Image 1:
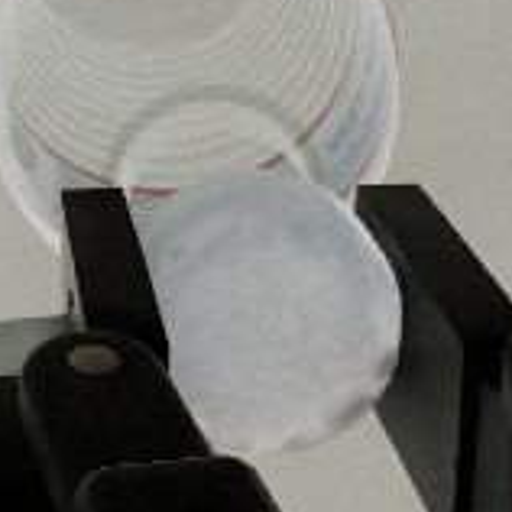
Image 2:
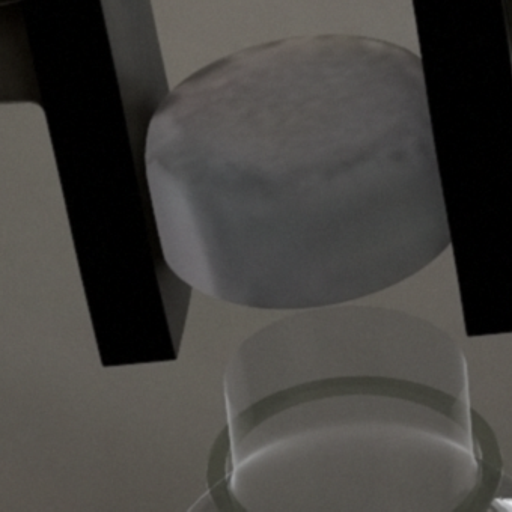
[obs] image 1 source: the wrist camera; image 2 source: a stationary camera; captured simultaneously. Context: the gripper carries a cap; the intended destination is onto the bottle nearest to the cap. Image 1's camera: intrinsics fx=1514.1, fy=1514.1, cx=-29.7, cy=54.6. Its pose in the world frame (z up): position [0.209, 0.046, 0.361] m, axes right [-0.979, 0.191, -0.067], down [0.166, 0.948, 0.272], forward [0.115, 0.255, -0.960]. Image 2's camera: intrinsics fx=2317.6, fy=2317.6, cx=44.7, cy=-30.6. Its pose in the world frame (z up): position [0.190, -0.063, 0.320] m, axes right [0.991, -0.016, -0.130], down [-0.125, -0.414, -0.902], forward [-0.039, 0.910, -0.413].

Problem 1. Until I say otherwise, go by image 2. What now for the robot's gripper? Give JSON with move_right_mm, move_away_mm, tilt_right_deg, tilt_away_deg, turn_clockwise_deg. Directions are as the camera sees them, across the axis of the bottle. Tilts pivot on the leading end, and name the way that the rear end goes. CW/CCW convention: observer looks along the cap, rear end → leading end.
{"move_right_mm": 1.4, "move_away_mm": -1.7, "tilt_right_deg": 5, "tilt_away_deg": 3, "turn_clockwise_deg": 0}
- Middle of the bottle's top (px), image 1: [219, 224]
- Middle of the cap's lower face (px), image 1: [247, 294]
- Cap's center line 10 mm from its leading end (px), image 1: [266, 331]
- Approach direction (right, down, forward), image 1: [0.07, -0.27, 0.96]
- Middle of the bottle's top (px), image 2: [344, 372]
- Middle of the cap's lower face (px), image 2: [314, 215]
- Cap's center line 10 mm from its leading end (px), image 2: [295, 123]
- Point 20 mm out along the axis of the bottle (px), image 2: [327, 186]
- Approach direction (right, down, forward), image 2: [0.13, 0.90, 0.41]
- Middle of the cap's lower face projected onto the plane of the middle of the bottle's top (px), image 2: [328, 363]
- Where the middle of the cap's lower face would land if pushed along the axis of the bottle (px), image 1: [232, 236]
